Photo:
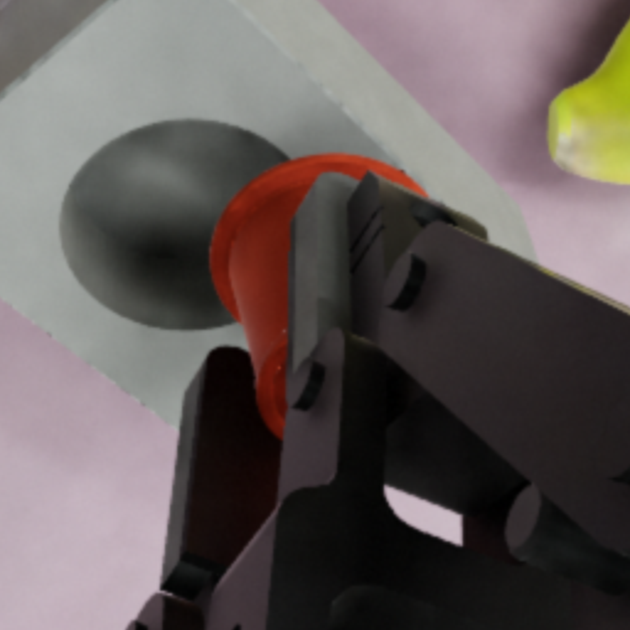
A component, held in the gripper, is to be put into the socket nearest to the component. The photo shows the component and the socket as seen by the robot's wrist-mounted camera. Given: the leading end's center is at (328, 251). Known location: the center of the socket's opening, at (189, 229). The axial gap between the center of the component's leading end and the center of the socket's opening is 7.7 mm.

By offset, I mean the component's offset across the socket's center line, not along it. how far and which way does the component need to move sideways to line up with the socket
18 mm left
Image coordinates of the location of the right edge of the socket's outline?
(317, 217)
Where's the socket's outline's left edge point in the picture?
(60, 242)
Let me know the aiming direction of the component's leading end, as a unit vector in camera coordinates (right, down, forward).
[-0.12, -0.55, 0.82]
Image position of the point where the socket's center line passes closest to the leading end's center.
(190, 262)
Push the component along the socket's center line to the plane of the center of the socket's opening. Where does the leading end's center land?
(323, 218)
